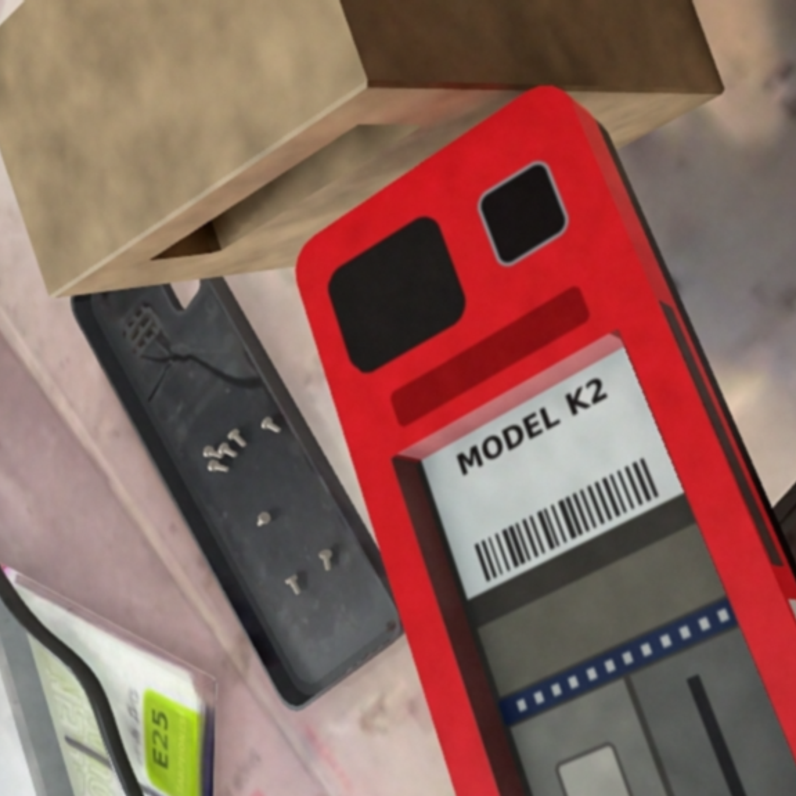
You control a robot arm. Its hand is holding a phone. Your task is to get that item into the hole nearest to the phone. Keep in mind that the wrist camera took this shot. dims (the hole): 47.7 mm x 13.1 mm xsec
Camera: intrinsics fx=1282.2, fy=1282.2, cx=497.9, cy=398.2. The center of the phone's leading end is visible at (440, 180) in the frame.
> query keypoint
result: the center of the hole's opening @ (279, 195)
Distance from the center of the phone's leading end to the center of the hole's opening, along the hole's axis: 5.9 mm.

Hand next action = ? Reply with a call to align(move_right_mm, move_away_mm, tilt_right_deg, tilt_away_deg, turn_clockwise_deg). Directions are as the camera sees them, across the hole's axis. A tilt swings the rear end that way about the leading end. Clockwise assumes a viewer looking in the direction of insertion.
align(-21.9, 2.2, 0, 18, -14)
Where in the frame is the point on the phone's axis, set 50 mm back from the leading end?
(561, 506)
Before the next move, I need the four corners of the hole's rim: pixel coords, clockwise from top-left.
(148, 260), (358, 124), (426, 123), (217, 252)
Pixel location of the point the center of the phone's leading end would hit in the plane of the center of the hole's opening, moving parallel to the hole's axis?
(426, 141)
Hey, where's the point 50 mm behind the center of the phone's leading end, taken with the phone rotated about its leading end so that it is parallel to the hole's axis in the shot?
(561, 520)
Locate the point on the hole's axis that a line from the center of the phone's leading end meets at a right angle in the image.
(293, 234)
